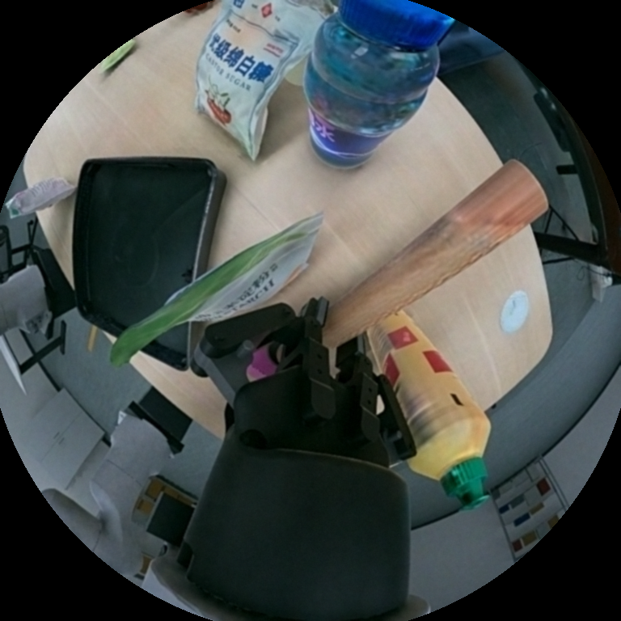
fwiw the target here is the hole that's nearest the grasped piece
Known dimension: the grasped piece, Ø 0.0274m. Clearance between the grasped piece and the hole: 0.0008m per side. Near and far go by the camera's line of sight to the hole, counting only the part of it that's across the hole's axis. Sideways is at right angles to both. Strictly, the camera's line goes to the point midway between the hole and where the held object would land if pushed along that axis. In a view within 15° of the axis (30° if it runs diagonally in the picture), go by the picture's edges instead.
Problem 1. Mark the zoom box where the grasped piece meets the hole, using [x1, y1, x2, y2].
[260, 300, 380, 420]
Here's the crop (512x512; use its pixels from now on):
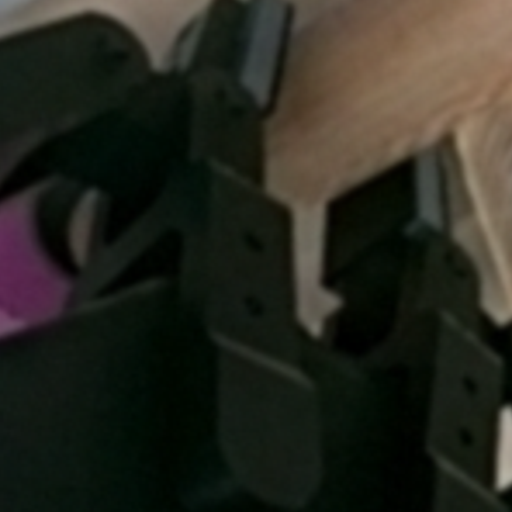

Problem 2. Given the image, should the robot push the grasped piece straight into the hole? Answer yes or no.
No. Swing the grasped piece's rear end 4° to the near side, pivoting on its leading end. Shift the grasped piece 7.4 mm toward the top of the picture and 3.0 mm to the near side. Then guide it straight in.

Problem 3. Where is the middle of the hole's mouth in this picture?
[93, 221]

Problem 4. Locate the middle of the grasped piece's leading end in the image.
[121, 241]

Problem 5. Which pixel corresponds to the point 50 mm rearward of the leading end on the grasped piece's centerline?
[234, 169]

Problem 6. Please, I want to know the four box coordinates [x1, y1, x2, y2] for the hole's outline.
[34, 162, 149, 282]

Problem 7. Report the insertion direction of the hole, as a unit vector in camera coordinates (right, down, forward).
[-0.48, 0.39, 0.78]

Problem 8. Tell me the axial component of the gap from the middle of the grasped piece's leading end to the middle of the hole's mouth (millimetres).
1.5 mm

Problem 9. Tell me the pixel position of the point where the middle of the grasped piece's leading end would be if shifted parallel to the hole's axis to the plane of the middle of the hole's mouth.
[119, 243]

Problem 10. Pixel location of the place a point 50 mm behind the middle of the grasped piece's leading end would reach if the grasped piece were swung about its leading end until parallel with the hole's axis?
[227, 183]
